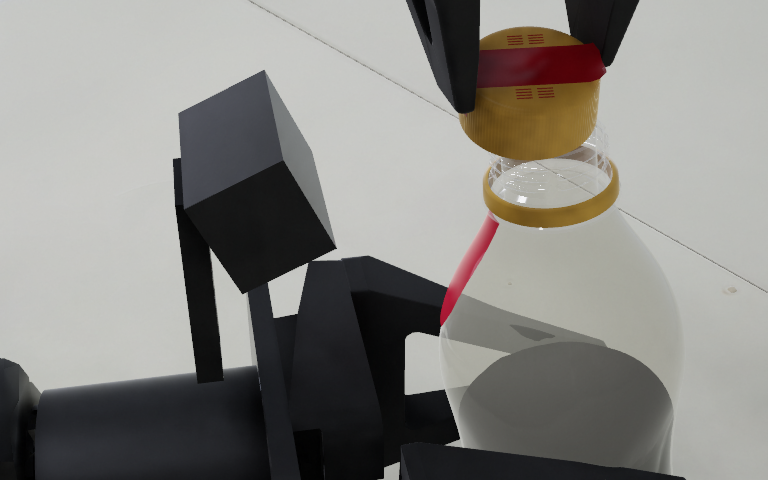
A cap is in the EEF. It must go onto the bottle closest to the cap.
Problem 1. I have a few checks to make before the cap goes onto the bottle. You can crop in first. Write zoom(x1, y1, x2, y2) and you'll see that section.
zoom(400, 20, 640, 260)
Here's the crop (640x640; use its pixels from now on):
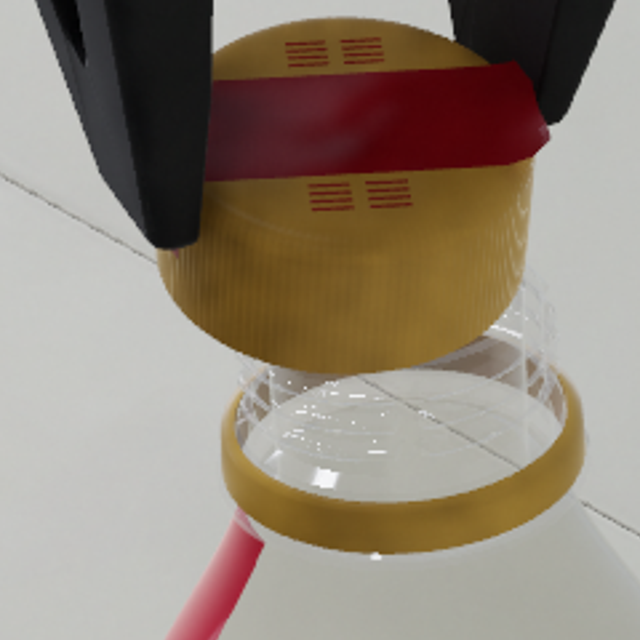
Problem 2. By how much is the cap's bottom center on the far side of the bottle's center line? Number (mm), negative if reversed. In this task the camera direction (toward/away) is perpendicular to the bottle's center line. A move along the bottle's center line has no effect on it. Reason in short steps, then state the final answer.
Bottom at (339, 247), bottle at (392, 293)
Gap along the axis ≈ 8.1 mm
Pushed straight on, it lands at (346, 333)
Its miss has a component of 36.0 px to the near side
Scale that way ≈ 6.09 px/mm
Offset = 36.0 / 6.09 = 5.9 mm
Answer: -5.9
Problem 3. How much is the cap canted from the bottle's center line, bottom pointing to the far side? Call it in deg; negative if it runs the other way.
13
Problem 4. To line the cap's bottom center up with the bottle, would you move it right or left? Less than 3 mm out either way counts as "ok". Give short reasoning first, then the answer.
Bottom at (339, 247), bottle at (392, 293)
Gap along the axis ≈ 8.1 mm
Pushed straight on, it lands at (346, 333)
Its miss has a component of 48.8 px left
Scale that way ≈ 12.18 px/mm
Offset = 48.8 / 12.18 = 4.0 mm
Answer: Right
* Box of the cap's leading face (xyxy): [155, 130, 524, 374]
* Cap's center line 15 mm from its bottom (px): (348, 100)
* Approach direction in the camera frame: [0.14, 0.81, 0.56]
